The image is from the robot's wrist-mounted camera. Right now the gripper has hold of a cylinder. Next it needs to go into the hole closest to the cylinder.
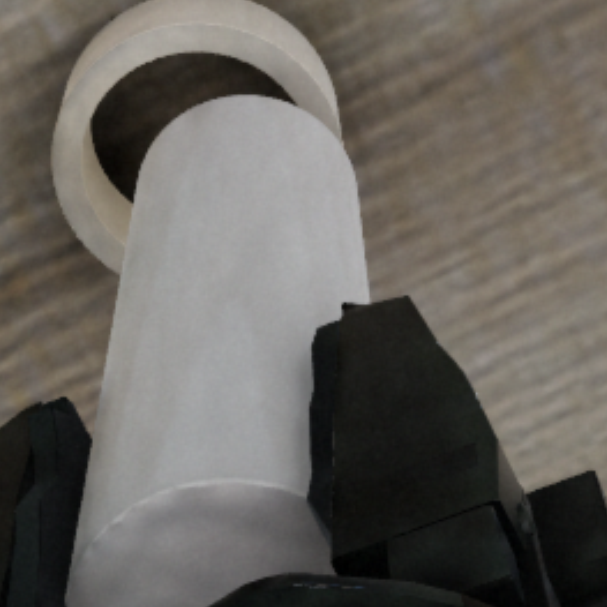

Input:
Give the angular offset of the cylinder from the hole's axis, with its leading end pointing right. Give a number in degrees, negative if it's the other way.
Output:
1
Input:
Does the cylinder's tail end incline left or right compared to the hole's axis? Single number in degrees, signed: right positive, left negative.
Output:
-1
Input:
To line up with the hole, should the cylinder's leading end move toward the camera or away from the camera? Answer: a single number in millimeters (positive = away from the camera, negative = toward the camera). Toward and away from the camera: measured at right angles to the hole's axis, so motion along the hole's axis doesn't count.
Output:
0.3
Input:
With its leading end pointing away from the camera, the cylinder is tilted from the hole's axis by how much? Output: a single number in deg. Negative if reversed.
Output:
-1
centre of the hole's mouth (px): [197, 163]
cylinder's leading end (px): [246, 197]
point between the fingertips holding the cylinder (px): [236, 453]
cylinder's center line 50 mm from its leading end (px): [241, 386]
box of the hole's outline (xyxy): [82, 52, 312, 270]
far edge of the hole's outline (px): [194, 270]
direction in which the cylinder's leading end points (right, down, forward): [0.04, -0.26, 0.96]
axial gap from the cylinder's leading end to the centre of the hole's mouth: 12.5 mm
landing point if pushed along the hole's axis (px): [246, 162]
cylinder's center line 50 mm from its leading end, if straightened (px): [248, 378]
